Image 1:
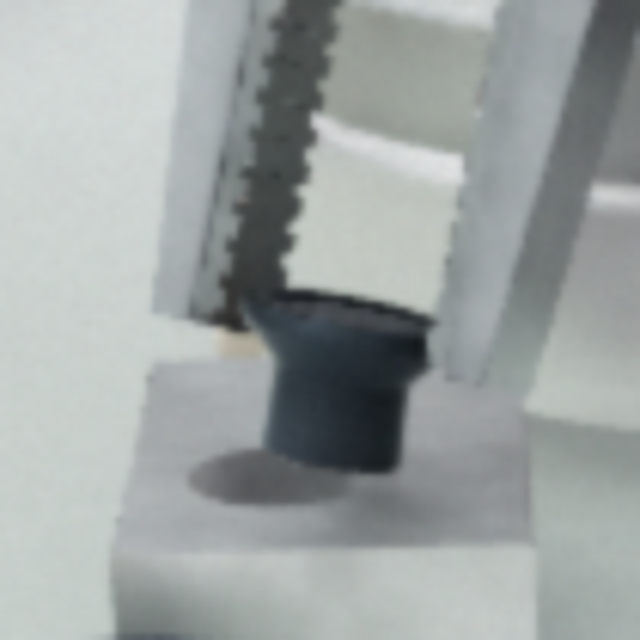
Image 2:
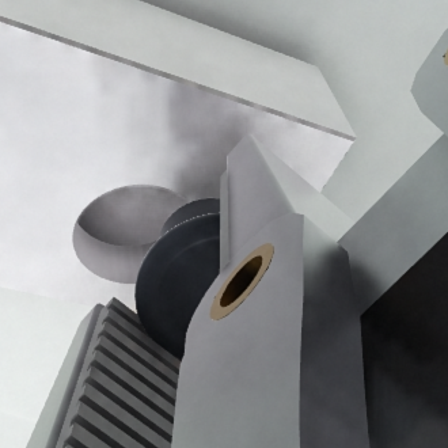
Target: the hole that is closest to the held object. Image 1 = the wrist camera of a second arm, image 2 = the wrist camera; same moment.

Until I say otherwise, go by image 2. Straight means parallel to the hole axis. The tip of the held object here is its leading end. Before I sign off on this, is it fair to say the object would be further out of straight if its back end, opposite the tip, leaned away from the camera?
No
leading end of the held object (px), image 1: (329, 456)
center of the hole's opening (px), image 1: (280, 476)
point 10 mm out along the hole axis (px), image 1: (275, 394)
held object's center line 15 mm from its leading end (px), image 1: (349, 328)
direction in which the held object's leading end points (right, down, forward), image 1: [-0.20, 0.95, 0.25]
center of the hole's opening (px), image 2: (137, 236)
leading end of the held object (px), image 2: (208, 243)
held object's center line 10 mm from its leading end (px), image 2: (215, 273)
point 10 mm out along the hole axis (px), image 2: (143, 277)
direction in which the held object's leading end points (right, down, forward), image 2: [-0.08, -0.46, 0.88]
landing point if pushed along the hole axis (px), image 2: (202, 222)
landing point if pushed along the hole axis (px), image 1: (331, 501)
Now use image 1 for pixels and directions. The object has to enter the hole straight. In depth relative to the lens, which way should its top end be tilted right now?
Toward the lens
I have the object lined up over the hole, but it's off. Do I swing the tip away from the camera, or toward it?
Away from the camera.
